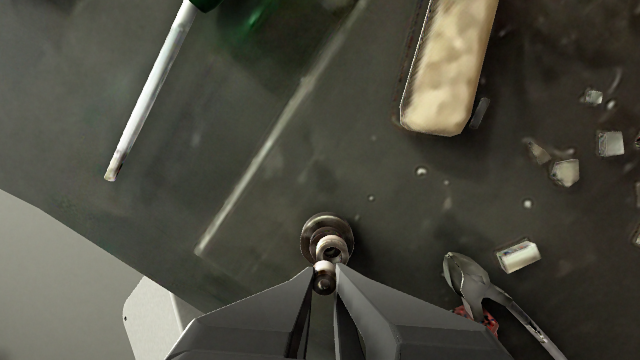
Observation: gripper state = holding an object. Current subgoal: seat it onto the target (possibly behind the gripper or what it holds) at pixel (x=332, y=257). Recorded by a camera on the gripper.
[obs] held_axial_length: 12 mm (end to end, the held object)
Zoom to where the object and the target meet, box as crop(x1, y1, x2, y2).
crop(260, 220, 360, 320)
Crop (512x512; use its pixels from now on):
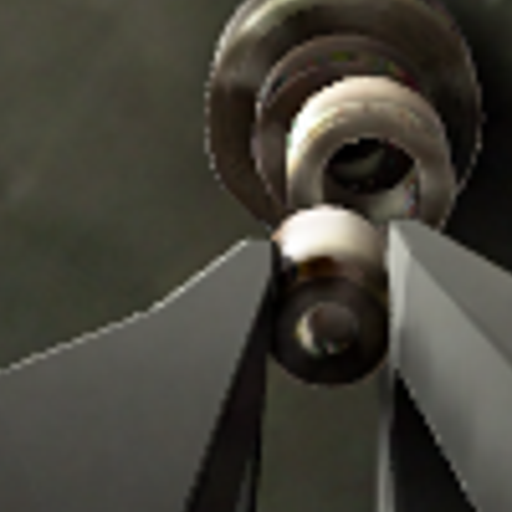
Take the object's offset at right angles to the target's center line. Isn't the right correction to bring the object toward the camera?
Yes
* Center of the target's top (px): [370, 191]
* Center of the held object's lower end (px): [328, 258]
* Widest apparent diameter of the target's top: 168 px
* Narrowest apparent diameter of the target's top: 155 px
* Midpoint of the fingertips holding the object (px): [326, 295]
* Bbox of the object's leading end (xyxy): [266, 202, 389, 314]
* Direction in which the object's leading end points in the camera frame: [0.02, -0.21, 0.98]
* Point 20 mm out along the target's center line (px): [378, 312]
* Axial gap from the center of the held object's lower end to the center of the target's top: 0.004 m
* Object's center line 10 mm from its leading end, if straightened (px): [327, 321]
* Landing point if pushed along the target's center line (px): [328, 236]
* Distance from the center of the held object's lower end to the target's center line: 0.006 m
